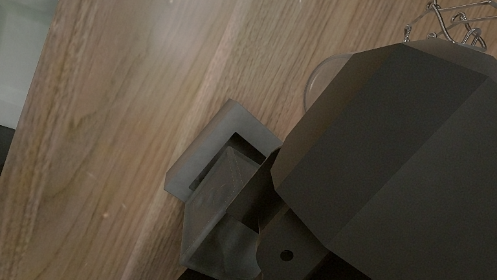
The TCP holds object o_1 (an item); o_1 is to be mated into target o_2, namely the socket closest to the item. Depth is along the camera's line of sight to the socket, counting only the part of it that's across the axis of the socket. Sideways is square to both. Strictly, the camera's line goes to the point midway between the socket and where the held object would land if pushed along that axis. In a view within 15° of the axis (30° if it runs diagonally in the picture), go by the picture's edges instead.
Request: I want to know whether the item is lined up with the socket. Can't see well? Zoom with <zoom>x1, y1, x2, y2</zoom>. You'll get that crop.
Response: <zoom>130, 80, 320, 270</zoom>
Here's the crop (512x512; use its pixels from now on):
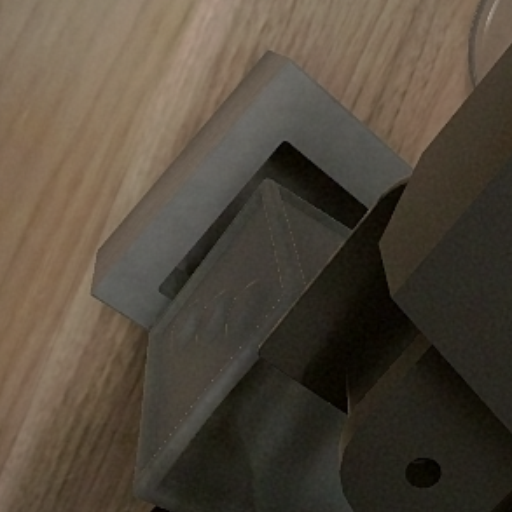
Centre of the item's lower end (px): (288, 302)
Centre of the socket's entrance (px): (293, 269)
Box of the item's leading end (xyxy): [147, 174, 422, 410]
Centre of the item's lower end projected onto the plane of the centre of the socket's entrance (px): (278, 282)
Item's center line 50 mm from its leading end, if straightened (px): (341, 408)
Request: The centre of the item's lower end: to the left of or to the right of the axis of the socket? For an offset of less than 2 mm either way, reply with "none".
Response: Left
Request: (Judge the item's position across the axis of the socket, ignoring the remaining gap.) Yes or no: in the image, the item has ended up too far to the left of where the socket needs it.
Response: Yes
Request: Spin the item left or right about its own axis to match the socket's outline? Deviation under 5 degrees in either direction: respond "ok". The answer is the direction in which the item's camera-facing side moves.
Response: Right
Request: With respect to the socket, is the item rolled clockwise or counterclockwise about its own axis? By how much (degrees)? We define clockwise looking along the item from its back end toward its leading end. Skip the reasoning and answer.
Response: Counterclockwise, 6 degrees
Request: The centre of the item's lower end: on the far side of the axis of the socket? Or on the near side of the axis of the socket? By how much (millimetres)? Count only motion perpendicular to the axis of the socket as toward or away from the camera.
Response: Far side, 1.5 mm
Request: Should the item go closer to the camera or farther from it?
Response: Closer
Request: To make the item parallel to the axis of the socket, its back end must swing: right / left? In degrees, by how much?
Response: Right, 7 degrees
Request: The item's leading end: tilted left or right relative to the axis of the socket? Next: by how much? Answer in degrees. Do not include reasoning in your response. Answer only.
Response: Right, 7 degrees
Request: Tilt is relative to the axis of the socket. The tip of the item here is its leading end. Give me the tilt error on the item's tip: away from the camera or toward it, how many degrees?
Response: Toward the camera, 4°
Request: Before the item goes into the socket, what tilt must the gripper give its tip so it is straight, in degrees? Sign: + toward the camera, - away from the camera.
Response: -4°
